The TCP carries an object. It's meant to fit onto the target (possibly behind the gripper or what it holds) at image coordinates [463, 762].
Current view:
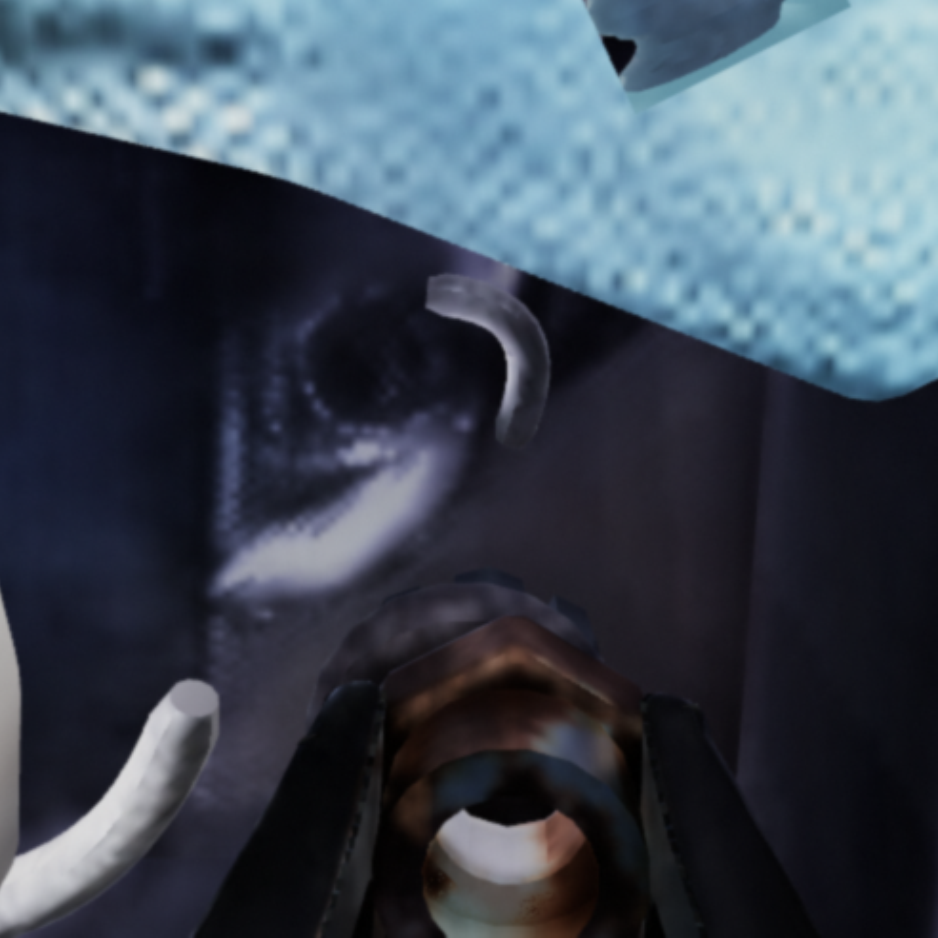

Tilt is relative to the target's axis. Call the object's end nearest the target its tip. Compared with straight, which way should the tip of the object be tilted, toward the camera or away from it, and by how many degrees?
Toward the camera, 7.0°
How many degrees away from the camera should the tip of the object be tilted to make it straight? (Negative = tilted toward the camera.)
-7.0°
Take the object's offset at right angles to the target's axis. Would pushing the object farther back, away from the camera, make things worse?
No
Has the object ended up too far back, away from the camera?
No
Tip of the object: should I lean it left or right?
Left.
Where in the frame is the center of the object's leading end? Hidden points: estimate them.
(510, 750)
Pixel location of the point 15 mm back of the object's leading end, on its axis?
(510, 870)
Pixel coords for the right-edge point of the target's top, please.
(618, 753)
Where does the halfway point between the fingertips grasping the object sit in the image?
(511, 736)
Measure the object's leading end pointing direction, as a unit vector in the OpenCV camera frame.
[0.03, -0.09, 1.00]
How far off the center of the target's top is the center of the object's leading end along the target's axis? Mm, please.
2.9 mm
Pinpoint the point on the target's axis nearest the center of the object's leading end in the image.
(464, 784)
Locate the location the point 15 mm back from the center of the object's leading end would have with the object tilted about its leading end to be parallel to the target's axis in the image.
(520, 891)
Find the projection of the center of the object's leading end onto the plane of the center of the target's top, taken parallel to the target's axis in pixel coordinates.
(508, 728)
